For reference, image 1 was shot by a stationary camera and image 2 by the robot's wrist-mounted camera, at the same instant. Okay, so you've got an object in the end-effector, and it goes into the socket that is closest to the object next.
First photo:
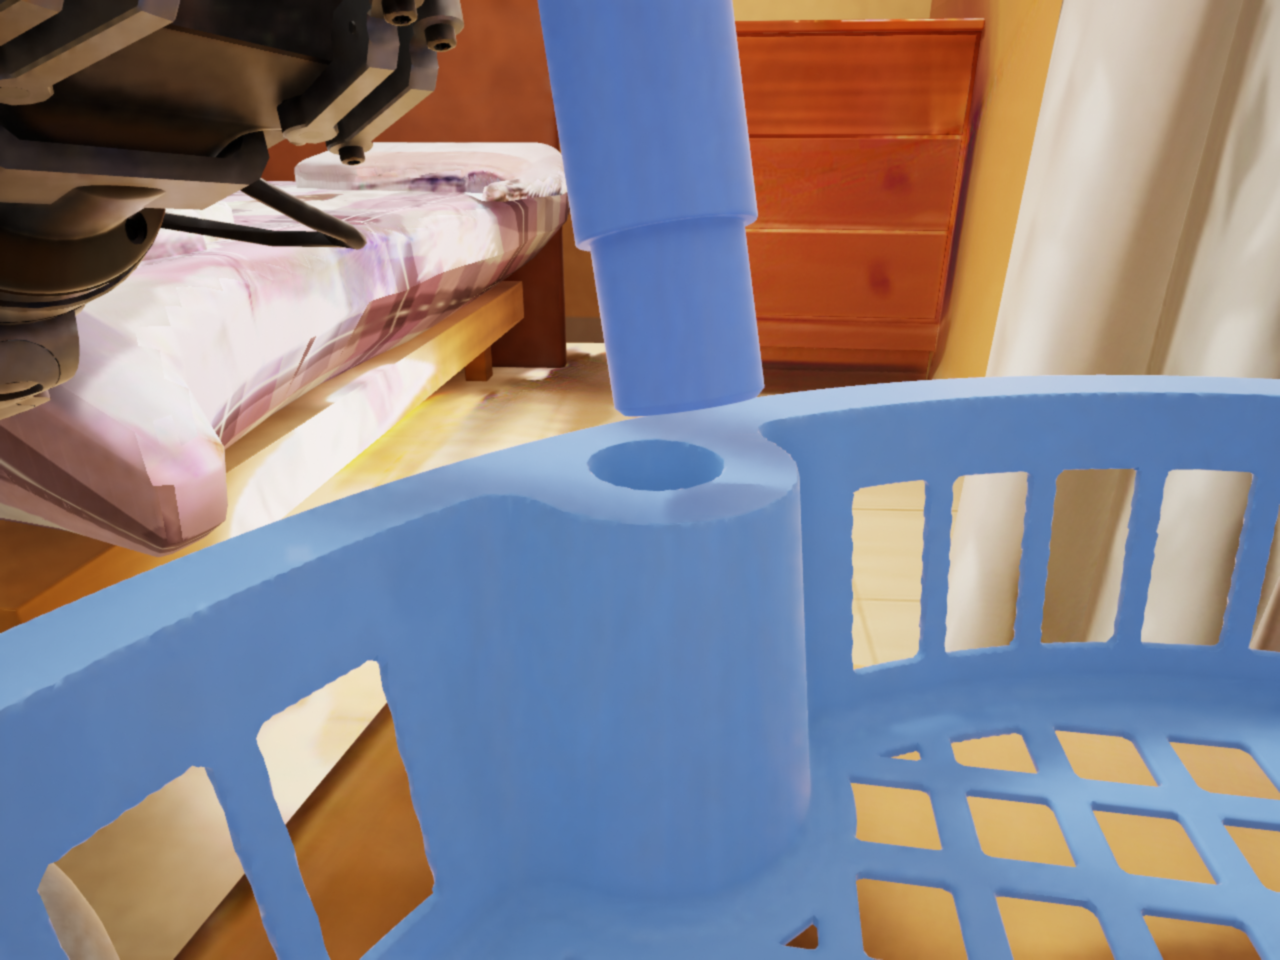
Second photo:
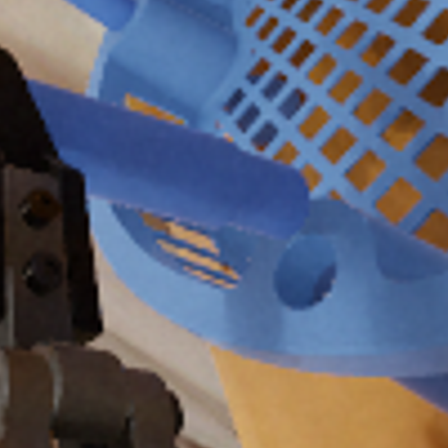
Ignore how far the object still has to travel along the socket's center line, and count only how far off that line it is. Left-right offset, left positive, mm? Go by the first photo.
-4.2 mm
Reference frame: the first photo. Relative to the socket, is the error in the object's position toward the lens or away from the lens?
Toward the lens
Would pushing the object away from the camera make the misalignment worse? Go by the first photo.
No
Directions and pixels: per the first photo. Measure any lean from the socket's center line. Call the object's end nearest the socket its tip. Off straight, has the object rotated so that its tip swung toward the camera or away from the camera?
Toward the camera
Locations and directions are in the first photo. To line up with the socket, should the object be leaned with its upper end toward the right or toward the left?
Its upper end should be leaned toward the right.
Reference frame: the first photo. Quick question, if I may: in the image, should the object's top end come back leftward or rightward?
It should come back 9° rightward.
